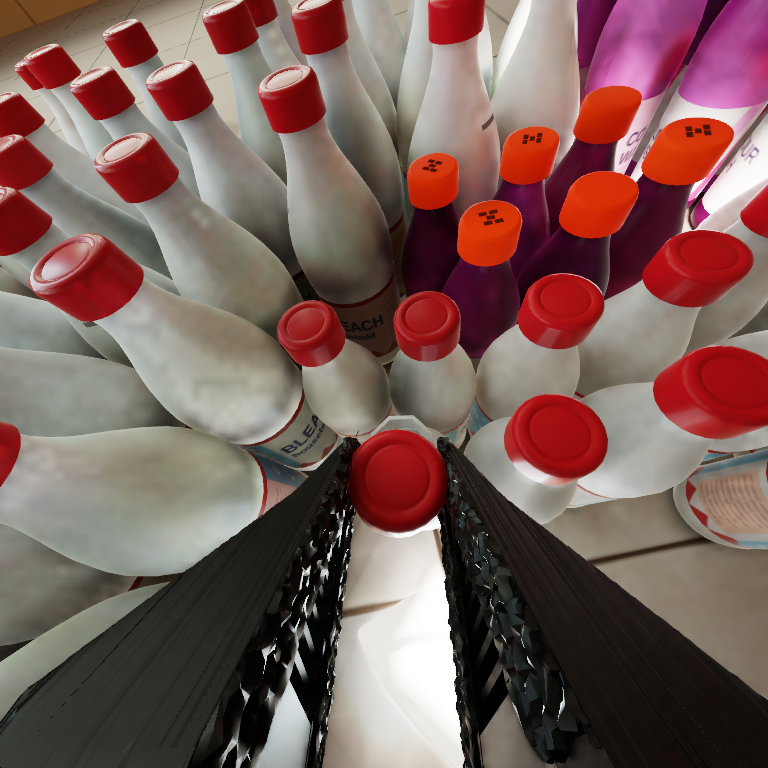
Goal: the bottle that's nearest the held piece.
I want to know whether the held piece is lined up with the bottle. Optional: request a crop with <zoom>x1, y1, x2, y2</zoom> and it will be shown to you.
<zoom>220, 340, 520, 640</zoom>
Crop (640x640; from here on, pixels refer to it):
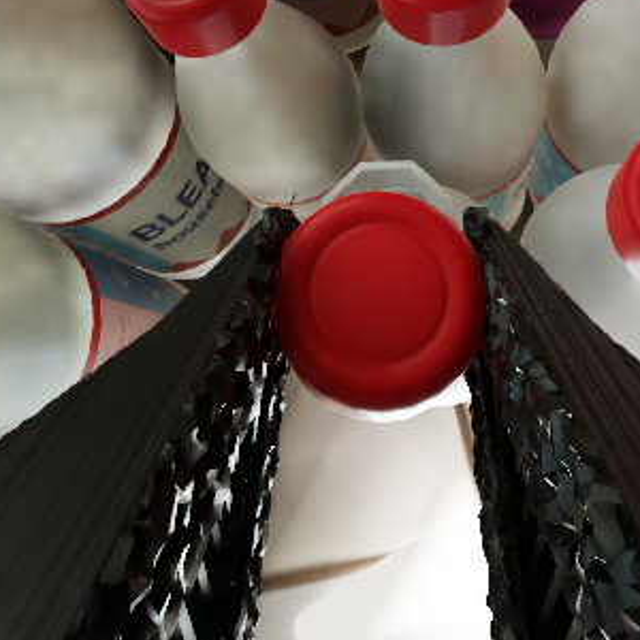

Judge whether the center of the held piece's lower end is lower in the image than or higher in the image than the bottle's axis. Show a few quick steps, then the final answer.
Bottom at (377, 311), bottle at (385, 225)
Gap along the axis ≈ 5.5 mm
Pushed straight on, it lands at (382, 316)
Its miss has a component of 91.2 px toward the bottom of the picture
Scale that way ≈ 6.29 px/mm
Offset = 91.2 / 6.29 = 14.5 mm
=> Lower

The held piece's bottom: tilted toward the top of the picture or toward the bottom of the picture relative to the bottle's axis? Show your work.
Bottom at (377, 311)
10 mm back along its center line: (378, 296)
If it were straight, that would be at (367, 302)
The difference has a component of 5.2 px toward the top of the picture
At about 7.67 px/mm, that's 5.2 / 7.67 = 0.7 mm
Its rear end leans asin(0.7 / 10) = 4° that way, so its bottom points toward the bottom of the picture
=> Down

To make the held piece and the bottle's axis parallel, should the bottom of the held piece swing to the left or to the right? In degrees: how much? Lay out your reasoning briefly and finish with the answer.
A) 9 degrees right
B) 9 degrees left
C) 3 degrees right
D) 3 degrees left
Bottom at (377, 311)
10 mm back along its center line: (378, 296)
If it were straight, that would be at (367, 302)
The difference has a component of 10.6 px to the right
At about 7.31 px/mm, that's 10.6 / 7.31 = 1.5 mm
Its rear end leans asin(1.5 / 10) = 9° that way, so its bottom points to the left
=> A

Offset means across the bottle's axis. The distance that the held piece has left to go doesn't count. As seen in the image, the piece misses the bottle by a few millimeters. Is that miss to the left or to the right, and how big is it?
To the left, 0.8 mm
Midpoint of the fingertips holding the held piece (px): (378, 241)
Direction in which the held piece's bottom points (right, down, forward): [0.03, 0.50, 0.86]
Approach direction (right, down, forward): [0.18, 0.44, 0.88]
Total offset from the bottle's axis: 14.5 mm
